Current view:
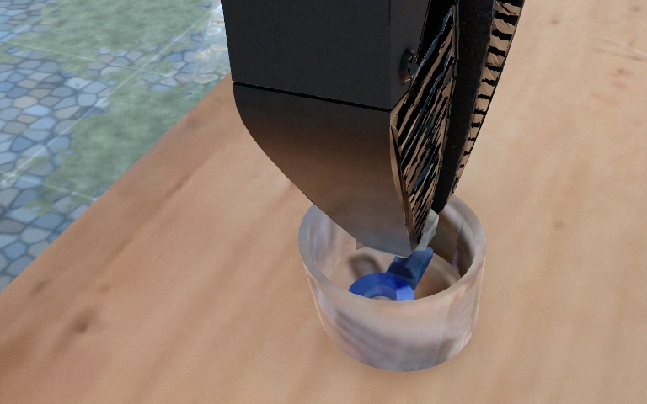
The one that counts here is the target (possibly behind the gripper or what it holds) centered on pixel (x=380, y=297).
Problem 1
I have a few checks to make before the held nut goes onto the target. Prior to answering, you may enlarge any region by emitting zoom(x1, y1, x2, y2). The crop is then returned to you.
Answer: zoom(320, 180, 520, 380)
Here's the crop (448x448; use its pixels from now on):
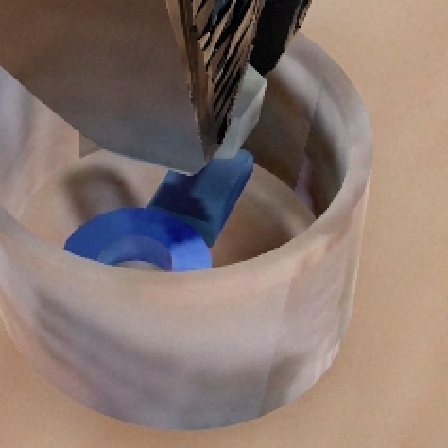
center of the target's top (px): (135, 262)
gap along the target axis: 20 mm
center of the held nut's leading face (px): (192, 117)
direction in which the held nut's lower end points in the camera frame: [-0.06, 0.78, 0.62]

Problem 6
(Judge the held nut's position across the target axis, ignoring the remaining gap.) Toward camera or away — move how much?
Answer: 1 mm toward the camera.

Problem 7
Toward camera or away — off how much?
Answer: 1 mm away from the camera.
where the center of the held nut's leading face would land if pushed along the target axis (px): (187, 256)

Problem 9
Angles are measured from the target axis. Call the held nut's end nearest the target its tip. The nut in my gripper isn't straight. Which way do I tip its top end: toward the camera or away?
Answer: Toward the camera.

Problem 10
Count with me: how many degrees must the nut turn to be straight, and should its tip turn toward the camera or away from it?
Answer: 3 degrees, away from the camera.

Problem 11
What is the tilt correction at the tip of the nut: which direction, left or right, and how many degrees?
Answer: Right, 6°

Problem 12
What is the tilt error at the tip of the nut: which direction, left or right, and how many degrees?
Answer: Left, 6°

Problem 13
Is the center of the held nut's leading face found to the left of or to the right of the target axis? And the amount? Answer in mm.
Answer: 5 mm right

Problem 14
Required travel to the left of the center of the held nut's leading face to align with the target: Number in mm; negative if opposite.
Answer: 5
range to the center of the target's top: 17.1 cm
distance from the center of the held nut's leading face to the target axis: 6 mm
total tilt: 7 deg
